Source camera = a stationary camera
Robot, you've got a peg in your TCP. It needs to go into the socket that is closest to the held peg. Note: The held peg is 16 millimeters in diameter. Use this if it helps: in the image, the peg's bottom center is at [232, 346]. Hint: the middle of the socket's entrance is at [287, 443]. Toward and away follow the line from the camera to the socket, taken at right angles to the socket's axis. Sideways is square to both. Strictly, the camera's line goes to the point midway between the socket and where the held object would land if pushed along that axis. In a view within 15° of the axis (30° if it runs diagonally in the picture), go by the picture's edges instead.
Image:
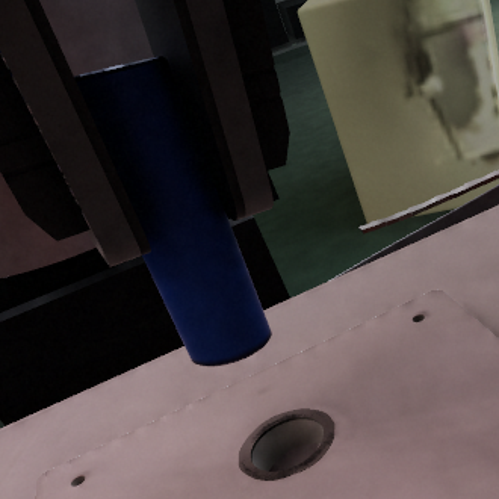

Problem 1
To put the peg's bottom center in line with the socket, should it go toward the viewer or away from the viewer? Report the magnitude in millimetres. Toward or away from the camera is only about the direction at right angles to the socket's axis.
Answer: 0.4 mm toward

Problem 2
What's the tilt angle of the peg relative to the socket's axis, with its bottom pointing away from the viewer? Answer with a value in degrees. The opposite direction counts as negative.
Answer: -5

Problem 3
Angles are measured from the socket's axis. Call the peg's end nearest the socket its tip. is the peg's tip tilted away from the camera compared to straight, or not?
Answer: no

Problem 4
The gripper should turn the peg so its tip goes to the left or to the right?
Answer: So the tip goes to the right.

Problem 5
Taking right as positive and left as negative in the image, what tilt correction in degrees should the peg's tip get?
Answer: 5°

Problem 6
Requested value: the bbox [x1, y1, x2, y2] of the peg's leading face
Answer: [191, 327, 272, 367]

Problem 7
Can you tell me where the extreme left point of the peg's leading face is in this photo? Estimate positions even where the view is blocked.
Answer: [192, 361]

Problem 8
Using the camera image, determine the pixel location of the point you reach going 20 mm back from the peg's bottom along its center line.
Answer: [190, 249]

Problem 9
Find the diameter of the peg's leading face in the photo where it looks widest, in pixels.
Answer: 85

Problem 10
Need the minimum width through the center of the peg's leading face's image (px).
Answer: 32

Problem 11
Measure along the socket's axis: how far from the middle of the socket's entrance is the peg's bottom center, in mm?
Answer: 26.7 mm

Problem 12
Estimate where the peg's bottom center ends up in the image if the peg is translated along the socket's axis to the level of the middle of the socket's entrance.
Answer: [285, 443]

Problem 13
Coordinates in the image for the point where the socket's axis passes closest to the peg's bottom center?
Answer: [234, 346]
